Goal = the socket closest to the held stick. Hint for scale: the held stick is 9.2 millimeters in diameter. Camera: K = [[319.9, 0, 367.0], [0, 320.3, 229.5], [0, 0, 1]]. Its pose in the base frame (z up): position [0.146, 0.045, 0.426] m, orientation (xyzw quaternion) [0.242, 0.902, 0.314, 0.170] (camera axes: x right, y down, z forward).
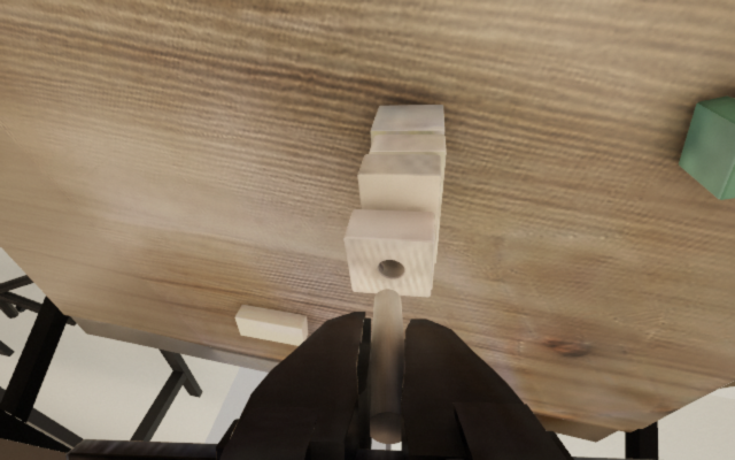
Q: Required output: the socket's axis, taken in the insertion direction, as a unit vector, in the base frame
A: [0.00, 0.00, -1.00]

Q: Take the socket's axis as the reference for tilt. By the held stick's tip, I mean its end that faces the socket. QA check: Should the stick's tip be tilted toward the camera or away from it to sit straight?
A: The tip should be tilted 21° toward the camera.

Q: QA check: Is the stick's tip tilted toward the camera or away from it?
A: The tip is tilted 21° away from the camera.

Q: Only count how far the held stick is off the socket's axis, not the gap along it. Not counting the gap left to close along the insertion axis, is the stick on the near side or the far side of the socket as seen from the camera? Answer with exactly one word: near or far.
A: far

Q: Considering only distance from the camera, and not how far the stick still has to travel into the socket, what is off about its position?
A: It is too far from the camera

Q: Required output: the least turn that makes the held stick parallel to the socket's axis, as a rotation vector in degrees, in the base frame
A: [-14, 16, 0]

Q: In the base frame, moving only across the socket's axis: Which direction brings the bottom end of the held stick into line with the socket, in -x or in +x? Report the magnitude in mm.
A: 2 mm -x

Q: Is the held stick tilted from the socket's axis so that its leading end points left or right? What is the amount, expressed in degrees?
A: 4° left

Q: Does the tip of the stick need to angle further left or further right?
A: Further right

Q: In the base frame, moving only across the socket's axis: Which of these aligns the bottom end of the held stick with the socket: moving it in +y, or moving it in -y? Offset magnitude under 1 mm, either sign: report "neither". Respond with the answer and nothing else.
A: -y

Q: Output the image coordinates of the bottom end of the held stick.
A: (387, 300)

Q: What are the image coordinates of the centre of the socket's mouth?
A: (391, 270)

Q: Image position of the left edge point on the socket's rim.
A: (377, 268)

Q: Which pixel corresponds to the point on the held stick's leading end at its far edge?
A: (386, 311)

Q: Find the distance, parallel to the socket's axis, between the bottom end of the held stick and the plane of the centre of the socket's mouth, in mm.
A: 10 mm

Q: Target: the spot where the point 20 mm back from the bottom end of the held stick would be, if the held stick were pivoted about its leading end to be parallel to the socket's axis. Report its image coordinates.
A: (380, 354)

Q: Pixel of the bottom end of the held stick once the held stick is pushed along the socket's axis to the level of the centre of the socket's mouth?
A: (390, 278)
